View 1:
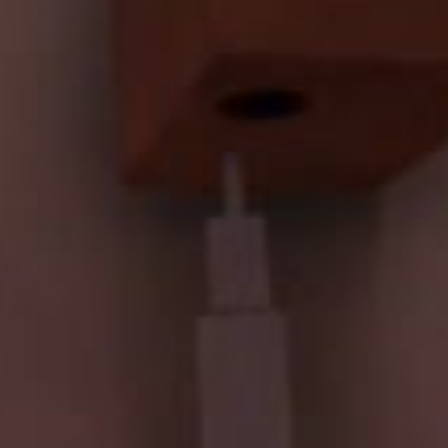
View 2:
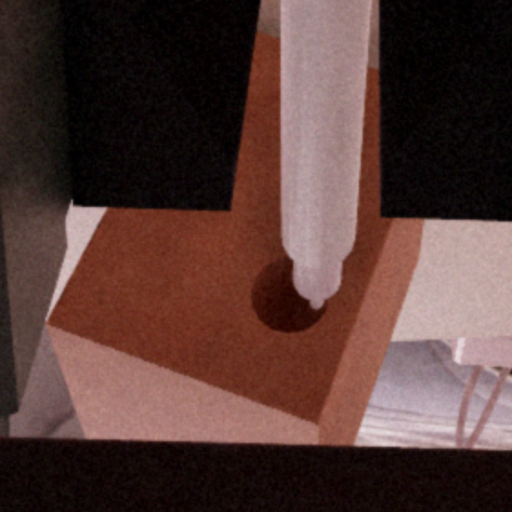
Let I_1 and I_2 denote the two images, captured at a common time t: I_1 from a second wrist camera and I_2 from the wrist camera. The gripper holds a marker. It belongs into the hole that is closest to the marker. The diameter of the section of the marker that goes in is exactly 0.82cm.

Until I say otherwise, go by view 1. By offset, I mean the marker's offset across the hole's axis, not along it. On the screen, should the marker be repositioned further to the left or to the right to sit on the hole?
It should be repositioned further to the right.
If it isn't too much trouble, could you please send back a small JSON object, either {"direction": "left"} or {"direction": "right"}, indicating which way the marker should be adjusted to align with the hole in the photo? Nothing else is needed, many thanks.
{"direction": "right"}
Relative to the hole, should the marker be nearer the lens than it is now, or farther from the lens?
Farther
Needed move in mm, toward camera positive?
-3.8 mm
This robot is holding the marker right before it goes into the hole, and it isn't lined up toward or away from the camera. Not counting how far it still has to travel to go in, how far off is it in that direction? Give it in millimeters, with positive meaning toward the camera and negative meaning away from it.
+3.8 mm
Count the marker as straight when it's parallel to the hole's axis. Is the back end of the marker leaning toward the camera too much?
No
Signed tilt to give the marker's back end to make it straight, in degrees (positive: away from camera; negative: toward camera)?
-5°
